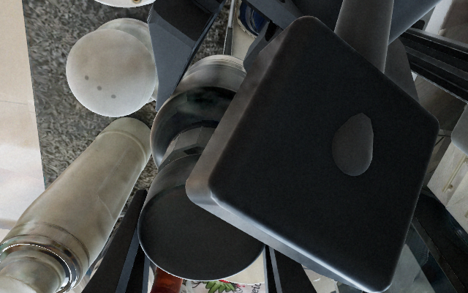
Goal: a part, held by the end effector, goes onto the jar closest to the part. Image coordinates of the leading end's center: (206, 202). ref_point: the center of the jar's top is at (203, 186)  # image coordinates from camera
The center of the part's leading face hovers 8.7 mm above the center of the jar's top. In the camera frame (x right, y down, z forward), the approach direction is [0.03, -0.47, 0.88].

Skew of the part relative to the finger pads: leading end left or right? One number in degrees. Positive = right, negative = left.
0

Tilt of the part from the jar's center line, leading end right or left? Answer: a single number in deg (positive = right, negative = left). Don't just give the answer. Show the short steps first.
Leading end at (206, 202)
20 mm back along its center line: (203, 236)
If it were straight, that would be at (200, 237)
The difference has a component of 3.2 px right
At about 2.82 px/mm, that's 3.2 / 2.82 = 1.1 mm
Its tail end leans asin(1.1 / 20) = 3° that way, so its leading end points left
Answer: -3

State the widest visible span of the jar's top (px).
94 px

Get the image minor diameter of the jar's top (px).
76 px

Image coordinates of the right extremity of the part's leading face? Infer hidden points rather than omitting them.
(262, 209)

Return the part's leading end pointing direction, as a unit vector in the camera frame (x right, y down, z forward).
[-0.03, -0.46, 0.89]

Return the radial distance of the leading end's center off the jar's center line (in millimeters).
2.7 mm
